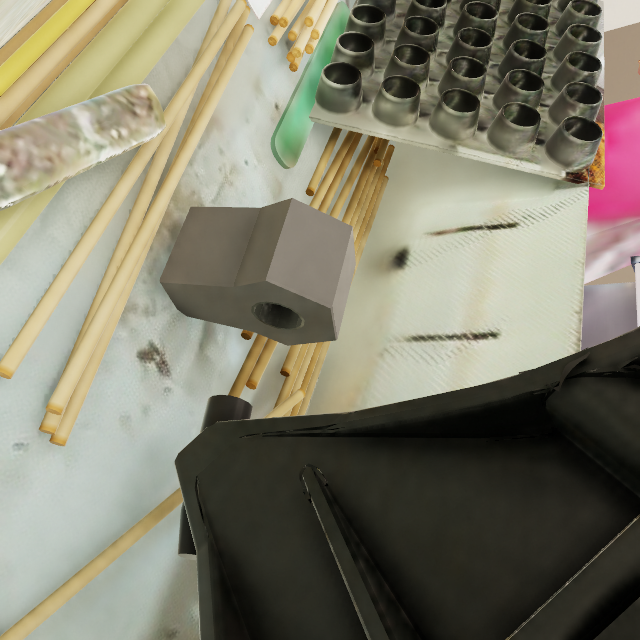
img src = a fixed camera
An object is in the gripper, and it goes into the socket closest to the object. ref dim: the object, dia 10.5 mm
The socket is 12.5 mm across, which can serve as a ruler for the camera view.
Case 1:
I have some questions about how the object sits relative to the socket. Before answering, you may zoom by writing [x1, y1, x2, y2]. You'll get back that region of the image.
[170, 260, 380, 470]
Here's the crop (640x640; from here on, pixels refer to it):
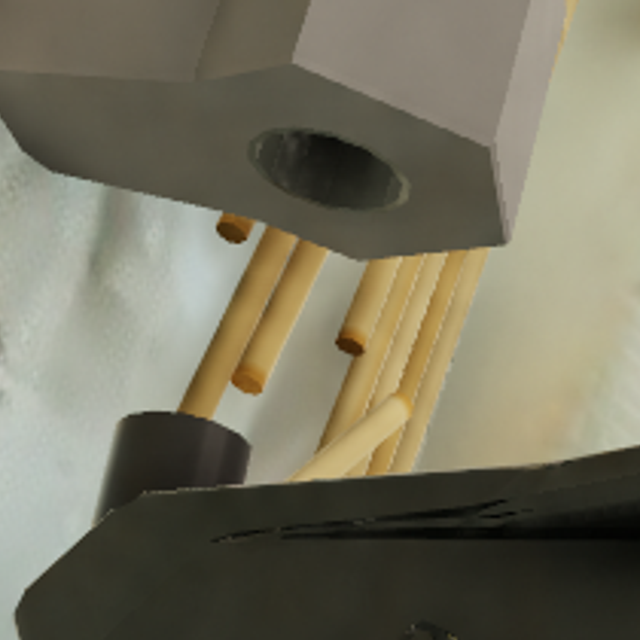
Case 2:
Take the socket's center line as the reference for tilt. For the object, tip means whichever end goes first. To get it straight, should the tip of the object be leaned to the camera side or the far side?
Lean it 5° to the camera side.
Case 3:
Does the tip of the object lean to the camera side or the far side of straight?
It leans to the far side, by 5°.
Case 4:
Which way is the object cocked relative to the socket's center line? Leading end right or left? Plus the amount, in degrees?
5 degrees left
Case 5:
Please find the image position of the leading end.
(183,440)
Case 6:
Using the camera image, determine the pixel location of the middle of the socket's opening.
(328,172)
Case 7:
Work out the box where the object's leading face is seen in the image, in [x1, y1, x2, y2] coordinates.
[116, 410, 251, 468]
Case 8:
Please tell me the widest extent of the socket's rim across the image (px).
149
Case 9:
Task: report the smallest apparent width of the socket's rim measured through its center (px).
67
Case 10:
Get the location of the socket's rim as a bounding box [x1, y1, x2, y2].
[256, 131, 402, 209]
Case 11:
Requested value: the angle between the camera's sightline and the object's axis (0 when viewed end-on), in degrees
68
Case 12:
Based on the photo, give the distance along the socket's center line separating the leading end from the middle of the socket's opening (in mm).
25
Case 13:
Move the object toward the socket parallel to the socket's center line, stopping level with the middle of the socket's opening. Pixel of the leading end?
(273,160)
